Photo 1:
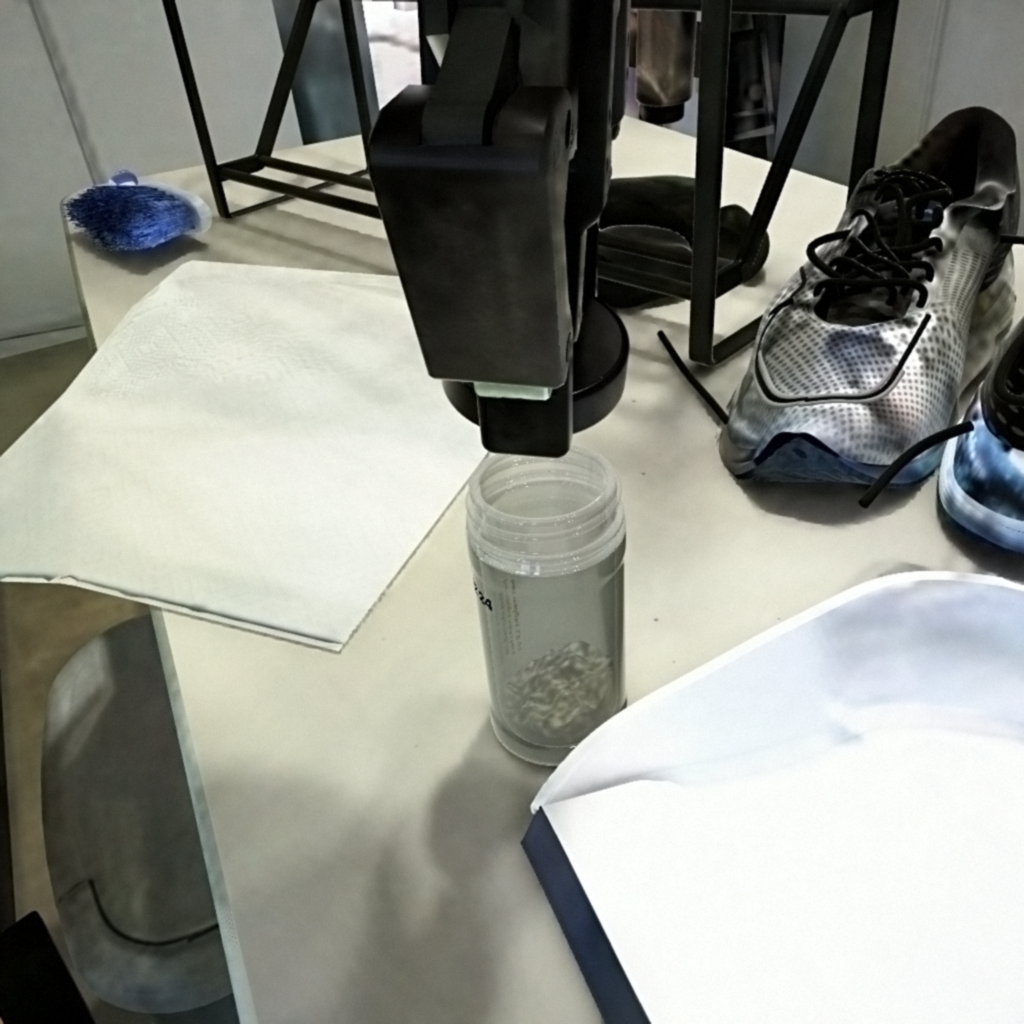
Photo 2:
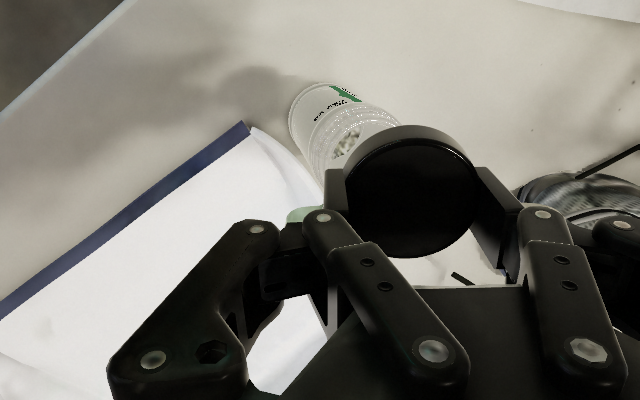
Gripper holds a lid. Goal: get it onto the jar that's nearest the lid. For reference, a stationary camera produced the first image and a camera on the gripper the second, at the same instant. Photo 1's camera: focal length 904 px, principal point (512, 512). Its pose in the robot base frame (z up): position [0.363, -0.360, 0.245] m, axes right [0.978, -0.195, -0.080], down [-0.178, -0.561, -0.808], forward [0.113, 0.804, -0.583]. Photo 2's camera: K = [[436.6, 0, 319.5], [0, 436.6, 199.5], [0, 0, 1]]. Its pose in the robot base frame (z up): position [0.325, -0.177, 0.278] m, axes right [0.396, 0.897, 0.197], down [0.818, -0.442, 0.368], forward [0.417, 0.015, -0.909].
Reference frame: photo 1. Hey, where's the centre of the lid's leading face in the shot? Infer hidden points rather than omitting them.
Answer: (533, 374)
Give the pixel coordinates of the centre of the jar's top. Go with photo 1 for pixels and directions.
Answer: (542, 478)
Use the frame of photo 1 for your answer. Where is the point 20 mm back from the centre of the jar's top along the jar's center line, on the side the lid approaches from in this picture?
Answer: (537, 418)
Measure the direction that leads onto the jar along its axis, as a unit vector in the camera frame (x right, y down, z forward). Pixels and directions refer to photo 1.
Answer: [0.08, 0.81, 0.58]
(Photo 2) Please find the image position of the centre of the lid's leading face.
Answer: (405, 186)
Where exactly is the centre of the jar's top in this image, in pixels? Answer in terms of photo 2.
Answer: (370, 165)
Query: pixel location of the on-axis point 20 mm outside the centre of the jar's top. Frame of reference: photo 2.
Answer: (385, 180)
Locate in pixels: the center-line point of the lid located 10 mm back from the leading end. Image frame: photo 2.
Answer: (409, 200)
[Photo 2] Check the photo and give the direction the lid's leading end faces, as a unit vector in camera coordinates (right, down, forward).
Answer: [0.03, -0.51, 0.86]
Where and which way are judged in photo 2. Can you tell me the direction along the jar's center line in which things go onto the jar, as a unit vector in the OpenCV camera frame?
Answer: [-0.20, -0.37, 0.91]
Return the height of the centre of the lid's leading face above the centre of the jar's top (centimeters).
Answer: 3.2
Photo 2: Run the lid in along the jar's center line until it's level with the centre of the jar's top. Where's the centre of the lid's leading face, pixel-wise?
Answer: (378, 162)
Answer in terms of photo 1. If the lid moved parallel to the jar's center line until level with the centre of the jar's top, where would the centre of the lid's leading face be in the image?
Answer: (540, 471)
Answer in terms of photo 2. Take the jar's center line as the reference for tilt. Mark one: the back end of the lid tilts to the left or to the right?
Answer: left
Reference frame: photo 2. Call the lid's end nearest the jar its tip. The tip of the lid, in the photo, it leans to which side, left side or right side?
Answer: right
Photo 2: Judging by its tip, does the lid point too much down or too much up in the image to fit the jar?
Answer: up
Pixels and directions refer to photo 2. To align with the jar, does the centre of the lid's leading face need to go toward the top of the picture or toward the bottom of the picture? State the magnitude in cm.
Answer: 0.1 cm down
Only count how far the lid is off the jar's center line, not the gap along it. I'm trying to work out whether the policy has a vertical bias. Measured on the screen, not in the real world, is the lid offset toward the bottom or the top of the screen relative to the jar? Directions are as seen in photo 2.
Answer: Top
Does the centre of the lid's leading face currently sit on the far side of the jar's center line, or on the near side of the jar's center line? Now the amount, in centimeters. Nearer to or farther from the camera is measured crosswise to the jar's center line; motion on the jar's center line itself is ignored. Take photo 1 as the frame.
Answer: 0.4 cm to the far side
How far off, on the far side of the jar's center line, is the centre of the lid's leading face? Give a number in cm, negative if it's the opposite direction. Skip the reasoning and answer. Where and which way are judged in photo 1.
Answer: 0.4
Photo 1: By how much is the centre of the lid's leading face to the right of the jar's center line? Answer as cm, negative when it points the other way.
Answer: 0.0
